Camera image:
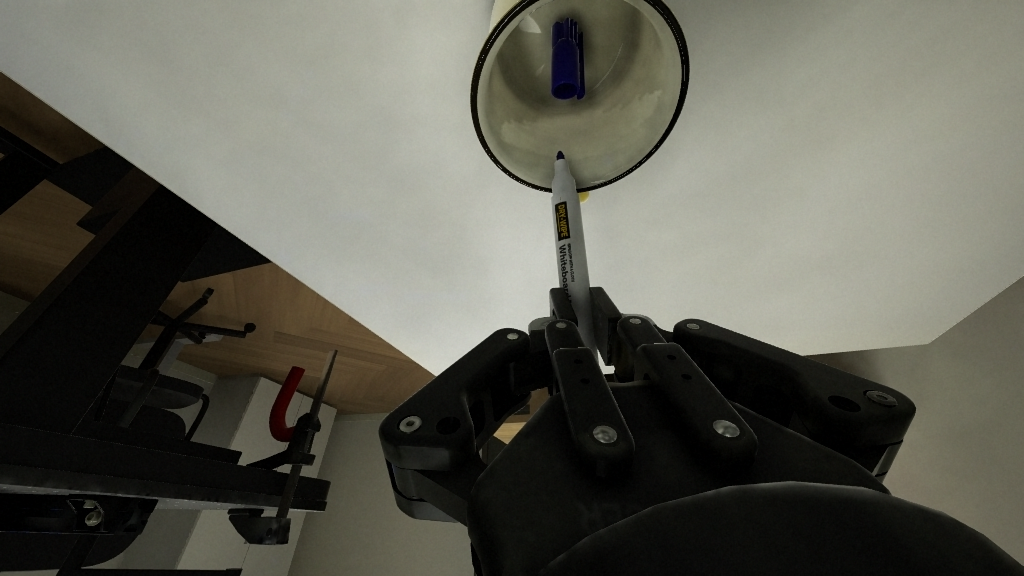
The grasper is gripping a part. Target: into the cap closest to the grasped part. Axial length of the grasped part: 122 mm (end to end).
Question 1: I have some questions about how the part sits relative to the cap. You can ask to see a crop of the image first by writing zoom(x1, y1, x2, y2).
zoom(480, 50, 640, 210)
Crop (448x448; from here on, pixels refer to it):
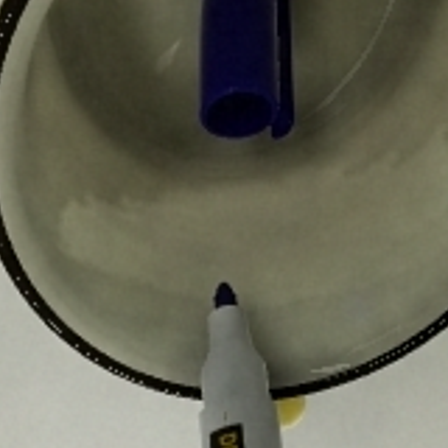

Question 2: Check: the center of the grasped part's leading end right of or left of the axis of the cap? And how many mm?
3.3 mm left

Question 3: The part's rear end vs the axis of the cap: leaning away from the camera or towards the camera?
Towards

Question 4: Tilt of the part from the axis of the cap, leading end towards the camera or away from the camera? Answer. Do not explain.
Away
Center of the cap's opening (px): [238, 114]
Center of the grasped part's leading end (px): [223, 282]
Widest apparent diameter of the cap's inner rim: 68 px
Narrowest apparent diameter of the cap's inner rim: 43 px
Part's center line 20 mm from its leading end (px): [233, 374]
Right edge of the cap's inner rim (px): [272, 111]
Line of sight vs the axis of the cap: 55 deg
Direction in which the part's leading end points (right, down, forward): [-0.06, -0.97, 0.24]
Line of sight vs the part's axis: 55 deg
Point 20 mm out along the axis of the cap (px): [239, 210]
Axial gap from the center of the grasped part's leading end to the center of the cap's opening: 34.6 mm
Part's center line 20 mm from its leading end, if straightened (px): [224, 381]
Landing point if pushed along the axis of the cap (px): [222, 115]
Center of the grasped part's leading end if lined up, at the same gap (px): [240, 281]
